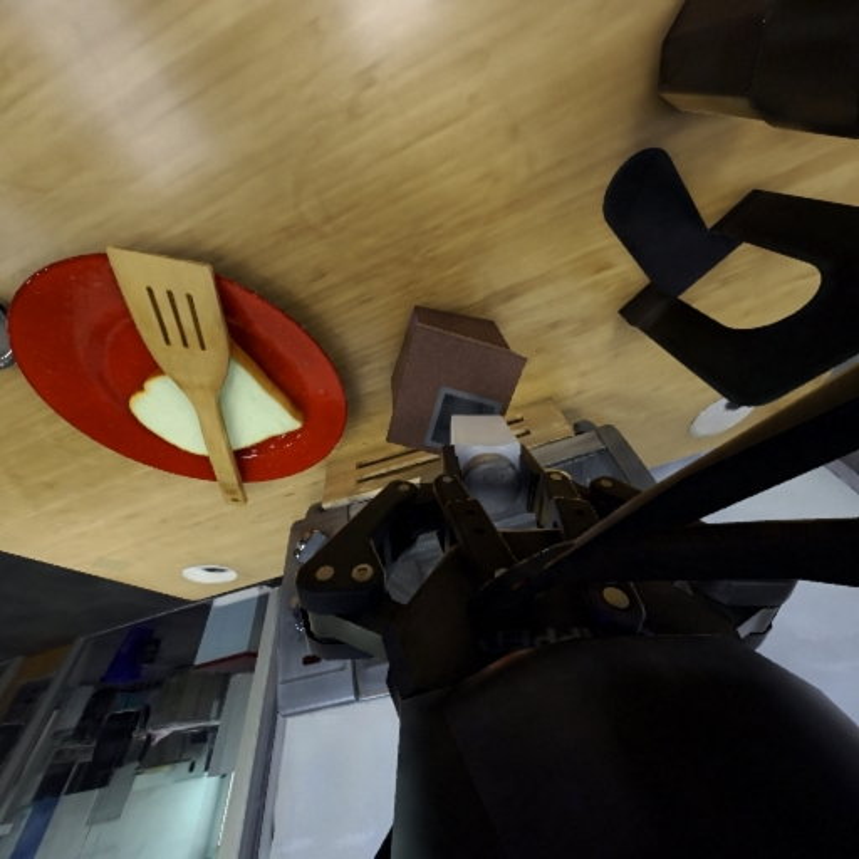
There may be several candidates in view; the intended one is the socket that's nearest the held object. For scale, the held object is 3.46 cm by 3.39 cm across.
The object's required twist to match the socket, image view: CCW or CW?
CW
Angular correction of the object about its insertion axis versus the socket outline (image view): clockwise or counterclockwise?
clockwise
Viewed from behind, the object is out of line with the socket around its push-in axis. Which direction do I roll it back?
Clockwise
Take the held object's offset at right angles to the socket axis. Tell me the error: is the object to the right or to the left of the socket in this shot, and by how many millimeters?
To the right, 6 millimeters
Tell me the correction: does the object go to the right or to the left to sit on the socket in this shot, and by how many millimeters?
To the left, 6 millimeters
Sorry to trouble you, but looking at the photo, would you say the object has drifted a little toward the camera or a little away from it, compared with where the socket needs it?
away
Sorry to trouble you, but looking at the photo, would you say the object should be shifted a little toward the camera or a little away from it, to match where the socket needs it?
toward
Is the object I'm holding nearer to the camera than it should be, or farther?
It's farther than it should be.
